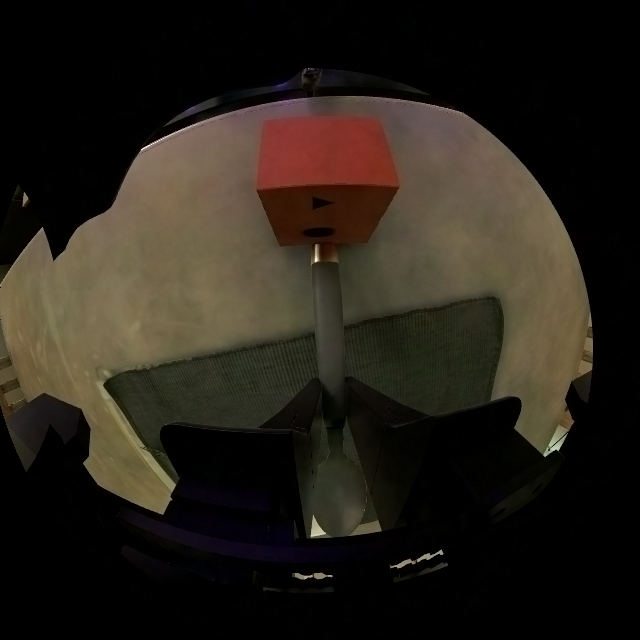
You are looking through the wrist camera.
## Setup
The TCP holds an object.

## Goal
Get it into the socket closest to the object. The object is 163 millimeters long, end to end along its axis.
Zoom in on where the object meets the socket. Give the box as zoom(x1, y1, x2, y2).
zoom(240, 190, 400, 350)
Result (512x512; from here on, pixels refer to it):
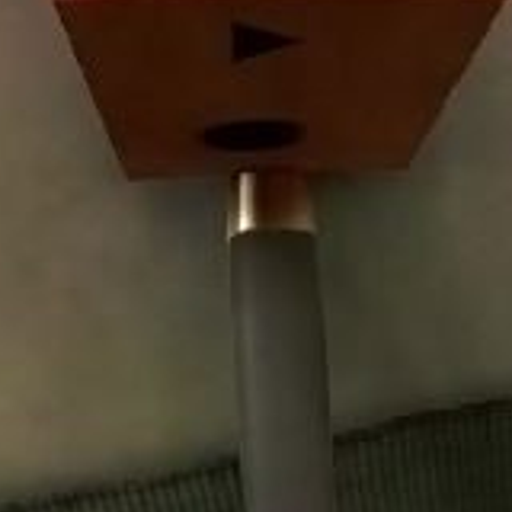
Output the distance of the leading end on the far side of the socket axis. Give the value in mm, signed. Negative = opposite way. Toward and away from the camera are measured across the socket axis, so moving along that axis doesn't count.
+4.0
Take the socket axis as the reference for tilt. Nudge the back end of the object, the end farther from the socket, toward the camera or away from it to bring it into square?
Away from it
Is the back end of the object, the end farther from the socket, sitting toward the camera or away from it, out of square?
Toward the camera
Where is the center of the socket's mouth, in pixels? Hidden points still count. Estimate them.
(252, 136)
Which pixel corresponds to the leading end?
(267, 177)
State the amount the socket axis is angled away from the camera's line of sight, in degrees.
65°
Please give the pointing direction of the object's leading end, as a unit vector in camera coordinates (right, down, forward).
[-0.05, -0.98, 0.20]
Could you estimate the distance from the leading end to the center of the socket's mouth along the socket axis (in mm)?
6.4 mm
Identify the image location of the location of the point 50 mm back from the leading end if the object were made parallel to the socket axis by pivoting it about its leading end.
(286, 467)
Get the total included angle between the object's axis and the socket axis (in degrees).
9°
